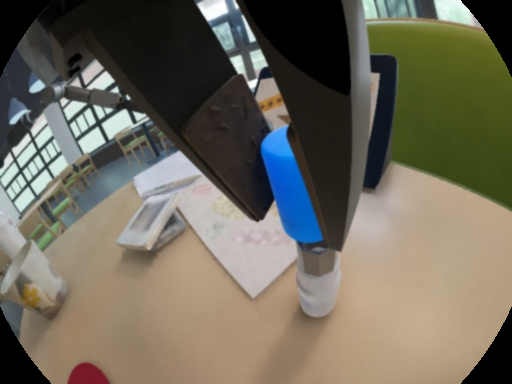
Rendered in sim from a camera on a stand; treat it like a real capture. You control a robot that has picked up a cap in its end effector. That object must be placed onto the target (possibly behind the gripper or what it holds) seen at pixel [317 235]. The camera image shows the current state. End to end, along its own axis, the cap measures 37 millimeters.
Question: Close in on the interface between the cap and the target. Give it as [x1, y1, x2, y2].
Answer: [280, 180, 380, 280]
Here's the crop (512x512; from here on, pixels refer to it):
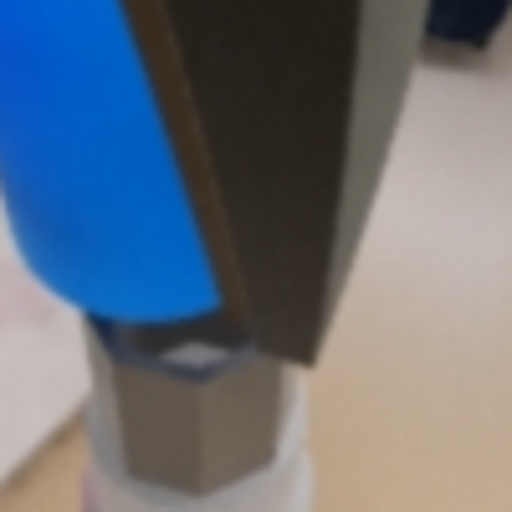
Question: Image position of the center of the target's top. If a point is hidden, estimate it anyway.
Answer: (193, 285)
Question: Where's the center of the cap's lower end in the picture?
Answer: (154, 198)
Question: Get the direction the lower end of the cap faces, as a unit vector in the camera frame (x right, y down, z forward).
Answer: [0.26, 0.73, 0.63]
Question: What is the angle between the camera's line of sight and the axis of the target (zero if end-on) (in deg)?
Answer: 39
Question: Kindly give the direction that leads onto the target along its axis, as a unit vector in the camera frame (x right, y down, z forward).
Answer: [0.25, 0.78, 0.57]
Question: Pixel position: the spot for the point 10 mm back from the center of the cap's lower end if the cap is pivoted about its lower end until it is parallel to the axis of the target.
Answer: (145, 105)
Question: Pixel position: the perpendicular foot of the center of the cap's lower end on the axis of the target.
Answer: (191, 245)
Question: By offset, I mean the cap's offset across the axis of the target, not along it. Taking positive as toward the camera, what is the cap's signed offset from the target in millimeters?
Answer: -5.4 mm
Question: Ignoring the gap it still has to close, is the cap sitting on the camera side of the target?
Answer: No
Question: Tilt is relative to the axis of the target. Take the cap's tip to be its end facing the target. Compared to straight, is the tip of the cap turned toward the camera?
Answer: No
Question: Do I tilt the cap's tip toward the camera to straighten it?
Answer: Yes.
